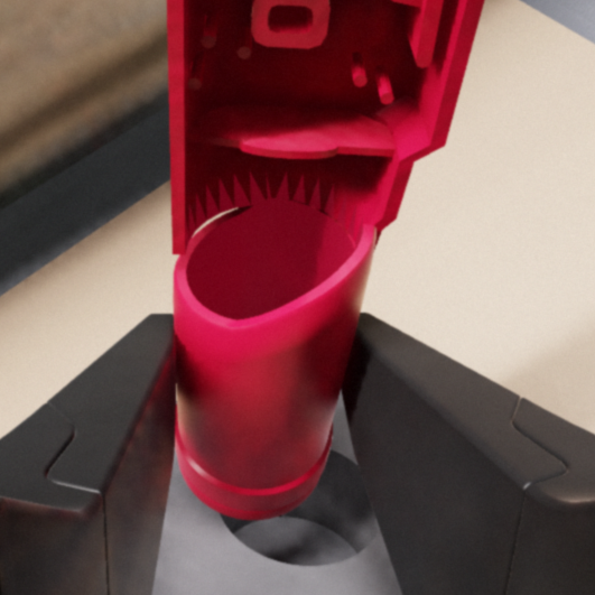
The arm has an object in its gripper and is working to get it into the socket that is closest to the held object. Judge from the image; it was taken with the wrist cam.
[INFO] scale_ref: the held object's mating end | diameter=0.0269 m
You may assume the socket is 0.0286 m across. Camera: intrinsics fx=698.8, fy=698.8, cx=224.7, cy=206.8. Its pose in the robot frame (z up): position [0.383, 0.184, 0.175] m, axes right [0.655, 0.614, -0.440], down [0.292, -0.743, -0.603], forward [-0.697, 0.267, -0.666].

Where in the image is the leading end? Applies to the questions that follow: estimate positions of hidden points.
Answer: (250, 449)

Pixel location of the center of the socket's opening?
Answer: (298, 496)

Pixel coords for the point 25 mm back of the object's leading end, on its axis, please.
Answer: (259, 363)

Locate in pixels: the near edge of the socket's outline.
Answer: (296, 565)

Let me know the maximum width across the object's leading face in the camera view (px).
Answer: 147

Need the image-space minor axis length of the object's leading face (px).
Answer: 133

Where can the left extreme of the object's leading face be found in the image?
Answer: (177, 440)

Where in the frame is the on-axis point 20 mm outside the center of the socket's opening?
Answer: (307, 400)

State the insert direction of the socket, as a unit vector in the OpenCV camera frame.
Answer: [-0.03, 0.93, 0.36]

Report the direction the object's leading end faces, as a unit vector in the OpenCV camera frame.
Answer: [-0.03, 0.76, 0.65]

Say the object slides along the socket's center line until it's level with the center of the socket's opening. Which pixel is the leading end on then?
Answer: (248, 472)

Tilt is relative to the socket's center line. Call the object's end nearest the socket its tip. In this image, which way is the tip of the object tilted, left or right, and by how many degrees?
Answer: Left, 2 degrees

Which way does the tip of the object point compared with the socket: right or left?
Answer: Left

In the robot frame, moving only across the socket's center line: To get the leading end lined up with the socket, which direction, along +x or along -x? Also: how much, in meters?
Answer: 0.0098 m +x

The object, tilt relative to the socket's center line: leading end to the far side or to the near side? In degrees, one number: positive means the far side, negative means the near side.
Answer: 19

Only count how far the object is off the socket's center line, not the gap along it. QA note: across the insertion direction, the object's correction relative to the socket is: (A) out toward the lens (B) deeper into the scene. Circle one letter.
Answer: A

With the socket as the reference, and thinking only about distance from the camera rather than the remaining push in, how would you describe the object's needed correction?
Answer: Closer to the camera

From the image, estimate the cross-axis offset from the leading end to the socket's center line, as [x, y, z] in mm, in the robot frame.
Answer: [9.8, 2.1, -1.7]

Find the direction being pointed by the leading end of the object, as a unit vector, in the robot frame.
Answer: [-0.25, -0.41, -0.88]
